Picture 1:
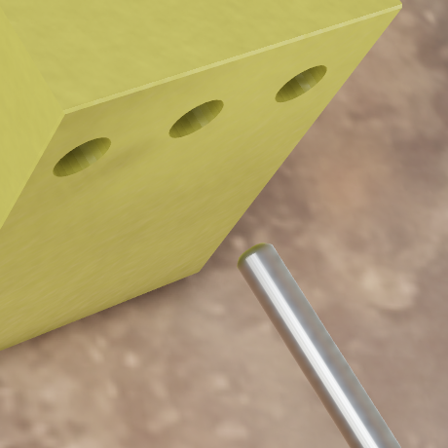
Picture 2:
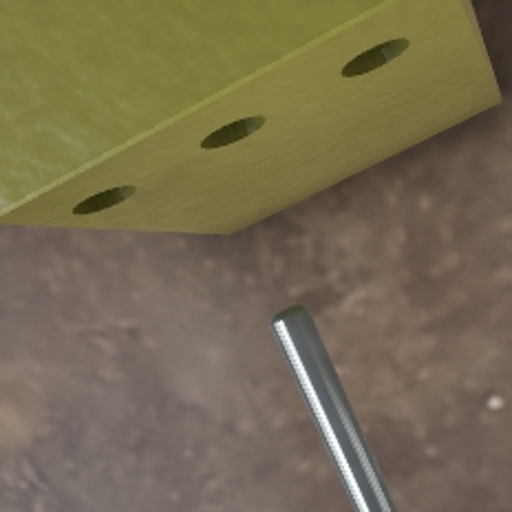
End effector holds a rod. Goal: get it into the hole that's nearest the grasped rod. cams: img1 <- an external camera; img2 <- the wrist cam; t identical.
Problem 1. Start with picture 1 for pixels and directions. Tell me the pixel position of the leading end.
(251, 251)
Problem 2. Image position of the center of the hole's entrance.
(196, 119)
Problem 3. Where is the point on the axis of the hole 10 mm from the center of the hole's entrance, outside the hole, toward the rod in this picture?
(224, 163)
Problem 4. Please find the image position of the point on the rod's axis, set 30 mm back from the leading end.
(343, 395)
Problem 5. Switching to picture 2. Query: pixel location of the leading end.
(285, 309)
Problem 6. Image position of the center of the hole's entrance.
(233, 132)
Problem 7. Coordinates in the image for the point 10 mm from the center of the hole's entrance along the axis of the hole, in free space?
(261, 197)
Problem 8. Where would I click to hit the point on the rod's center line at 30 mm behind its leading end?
(358, 469)
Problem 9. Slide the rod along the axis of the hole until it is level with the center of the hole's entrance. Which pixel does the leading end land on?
(213, 145)
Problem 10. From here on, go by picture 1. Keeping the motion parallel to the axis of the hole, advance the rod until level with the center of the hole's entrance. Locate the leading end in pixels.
(175, 129)
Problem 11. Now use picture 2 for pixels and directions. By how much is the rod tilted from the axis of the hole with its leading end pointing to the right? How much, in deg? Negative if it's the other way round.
-0.7
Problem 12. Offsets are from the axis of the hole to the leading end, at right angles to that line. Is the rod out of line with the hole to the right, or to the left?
left
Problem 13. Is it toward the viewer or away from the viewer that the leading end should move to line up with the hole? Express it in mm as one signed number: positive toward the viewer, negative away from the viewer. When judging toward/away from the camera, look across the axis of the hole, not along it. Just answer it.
2.4
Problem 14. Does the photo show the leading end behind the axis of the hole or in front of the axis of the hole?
behind
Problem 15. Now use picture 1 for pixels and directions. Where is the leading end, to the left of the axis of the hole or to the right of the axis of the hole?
left
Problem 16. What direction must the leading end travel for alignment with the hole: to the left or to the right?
right
